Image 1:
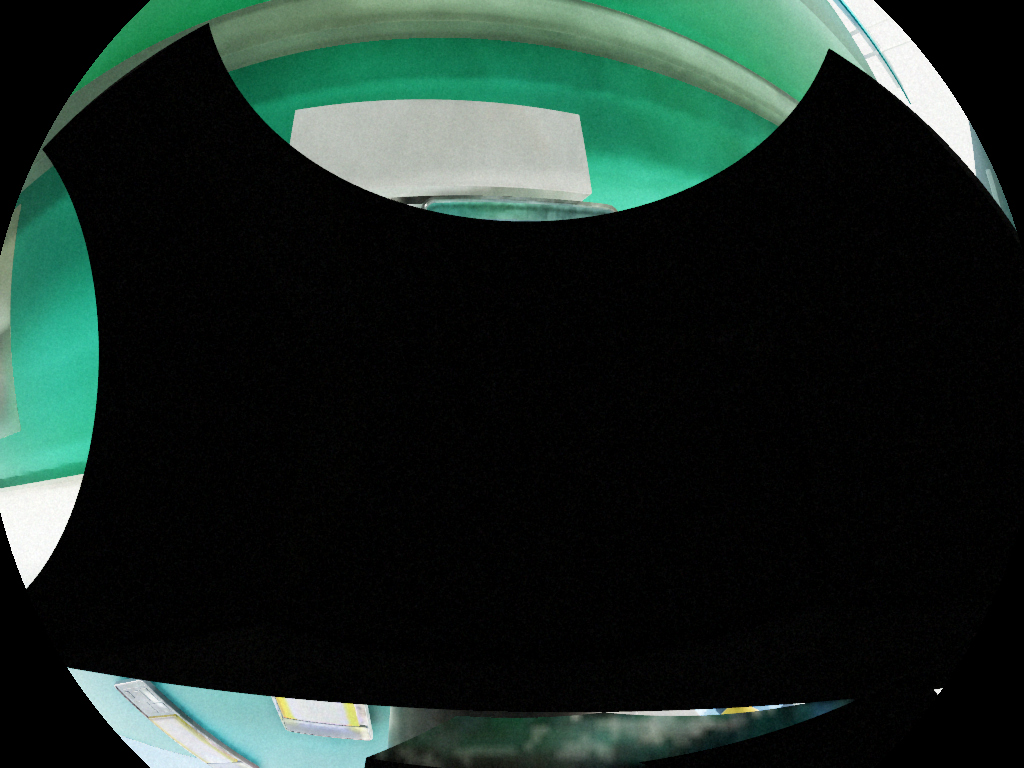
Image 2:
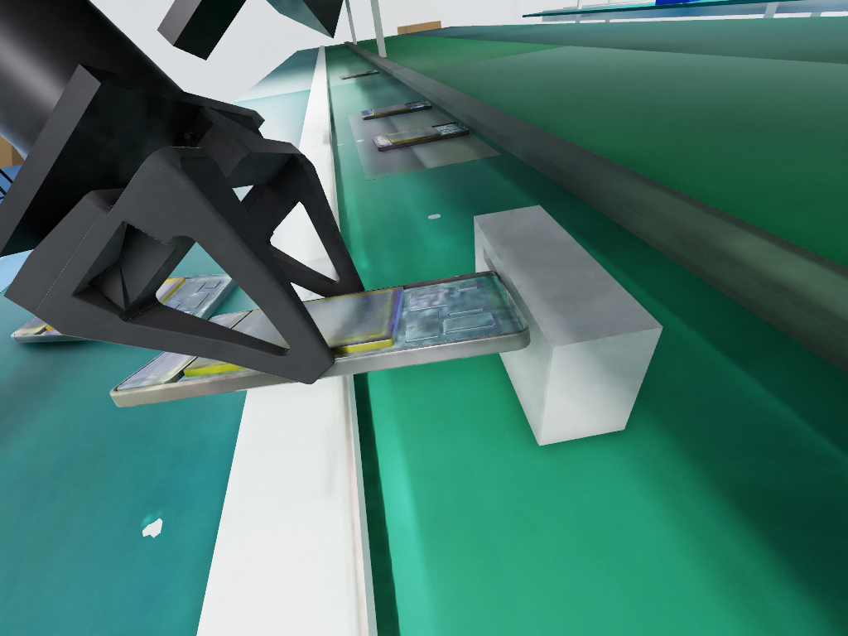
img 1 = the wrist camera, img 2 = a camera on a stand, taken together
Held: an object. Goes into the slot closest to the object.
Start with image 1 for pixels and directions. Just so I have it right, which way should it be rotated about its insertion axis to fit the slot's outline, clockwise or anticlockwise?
Clockwise
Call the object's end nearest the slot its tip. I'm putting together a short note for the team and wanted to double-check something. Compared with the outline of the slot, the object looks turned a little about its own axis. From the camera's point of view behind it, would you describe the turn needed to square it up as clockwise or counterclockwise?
Clockwise
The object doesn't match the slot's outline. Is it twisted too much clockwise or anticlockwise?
anticlockwise
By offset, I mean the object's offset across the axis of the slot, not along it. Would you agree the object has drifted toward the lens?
Yes
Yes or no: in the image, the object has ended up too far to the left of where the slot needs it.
No
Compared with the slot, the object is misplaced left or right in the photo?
Right
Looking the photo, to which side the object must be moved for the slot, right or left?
Left
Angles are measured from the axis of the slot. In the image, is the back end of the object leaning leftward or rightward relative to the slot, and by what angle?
Leftward, 6°
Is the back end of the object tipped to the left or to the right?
left
